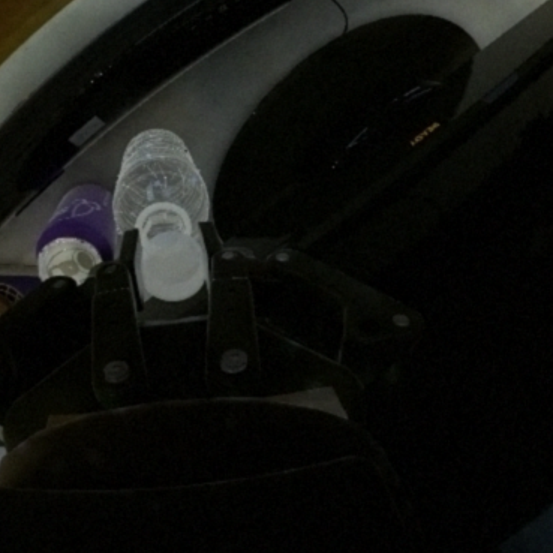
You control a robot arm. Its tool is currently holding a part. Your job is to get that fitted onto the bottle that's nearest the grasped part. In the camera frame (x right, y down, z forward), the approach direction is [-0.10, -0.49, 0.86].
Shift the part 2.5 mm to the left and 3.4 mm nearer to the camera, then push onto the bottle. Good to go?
Not yet. That move goes the wrong way. Tilt the part's tail end 2 degrees further from the camera, pivoting on its leading end. Shift the part 2.5 mm to the left and 3.4 mm further from the camera. Then slide it straight on.

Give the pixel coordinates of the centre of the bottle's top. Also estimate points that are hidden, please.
(164, 238)

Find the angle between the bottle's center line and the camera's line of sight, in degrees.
26

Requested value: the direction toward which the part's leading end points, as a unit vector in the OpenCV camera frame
[-0.06, -0.46, 0.89]

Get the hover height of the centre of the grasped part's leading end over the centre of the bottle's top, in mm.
30.4

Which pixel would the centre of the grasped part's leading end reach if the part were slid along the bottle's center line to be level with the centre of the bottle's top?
(168, 232)

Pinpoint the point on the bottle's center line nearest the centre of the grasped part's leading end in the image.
(167, 267)

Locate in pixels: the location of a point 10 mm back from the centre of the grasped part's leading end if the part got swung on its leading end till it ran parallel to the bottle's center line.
(174, 271)
